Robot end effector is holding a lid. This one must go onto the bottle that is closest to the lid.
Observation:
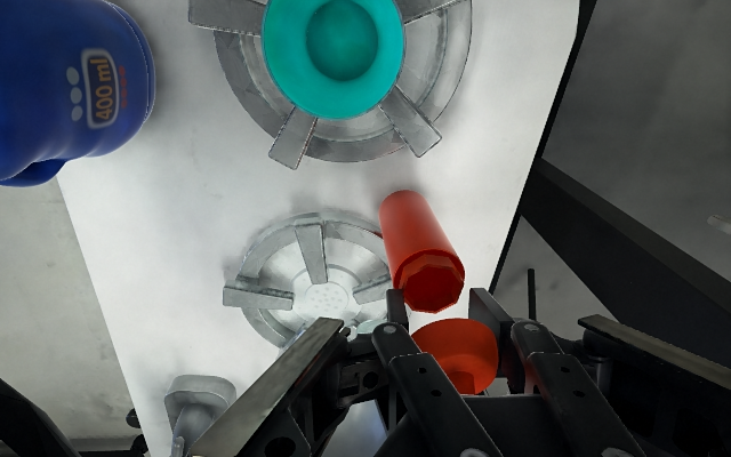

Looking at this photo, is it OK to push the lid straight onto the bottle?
Not yet. Swing the lid's rear end 6° closer to the camera, pivoting on its leading end. Move the lid 4 mm closer to the camera. Then push it straight on.
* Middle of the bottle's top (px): (431, 289)
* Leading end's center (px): (448, 348)
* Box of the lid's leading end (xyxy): [402, 317, 495, 374]
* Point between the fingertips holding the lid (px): (434, 306)
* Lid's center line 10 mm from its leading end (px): (454, 371)
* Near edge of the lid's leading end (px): (440, 318)
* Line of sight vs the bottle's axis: 40°
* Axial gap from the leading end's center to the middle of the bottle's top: 31 mm
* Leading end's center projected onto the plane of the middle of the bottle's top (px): (434, 295)
